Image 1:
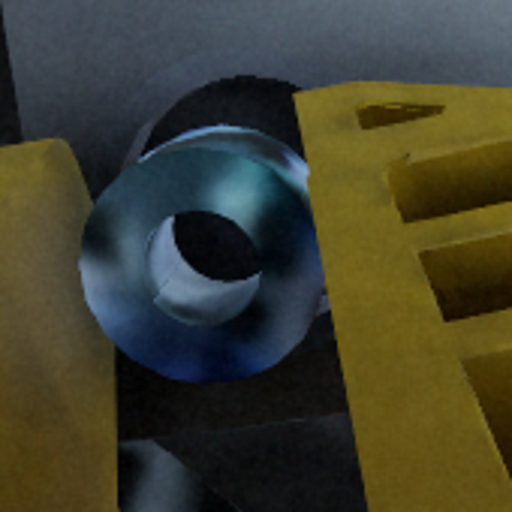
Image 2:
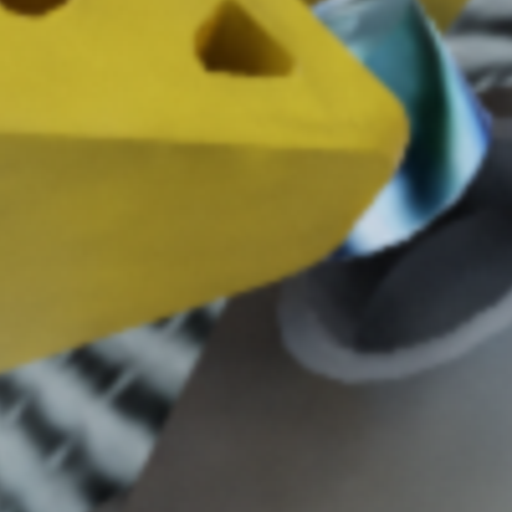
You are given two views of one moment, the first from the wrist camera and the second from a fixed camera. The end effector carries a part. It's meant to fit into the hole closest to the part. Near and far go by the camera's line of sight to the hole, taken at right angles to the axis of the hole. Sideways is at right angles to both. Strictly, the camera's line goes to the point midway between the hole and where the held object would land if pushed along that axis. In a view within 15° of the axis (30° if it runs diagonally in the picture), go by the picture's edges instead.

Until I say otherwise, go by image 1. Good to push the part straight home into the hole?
Not yet. Swing the part's rear end 3° up in the image, pivoting on its leading end. Then push it straight in.
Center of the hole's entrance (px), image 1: (247, 207)
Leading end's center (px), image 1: (226, 229)
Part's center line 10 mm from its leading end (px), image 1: (206, 258)
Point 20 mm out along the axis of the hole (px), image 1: (219, 247)
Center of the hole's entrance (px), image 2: (428, 237)
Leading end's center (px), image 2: (395, 184)
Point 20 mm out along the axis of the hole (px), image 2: (295, 37)
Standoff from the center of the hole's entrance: 0.0047 m
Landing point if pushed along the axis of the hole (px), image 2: (423, 226)
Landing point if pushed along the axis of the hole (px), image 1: (232, 221)
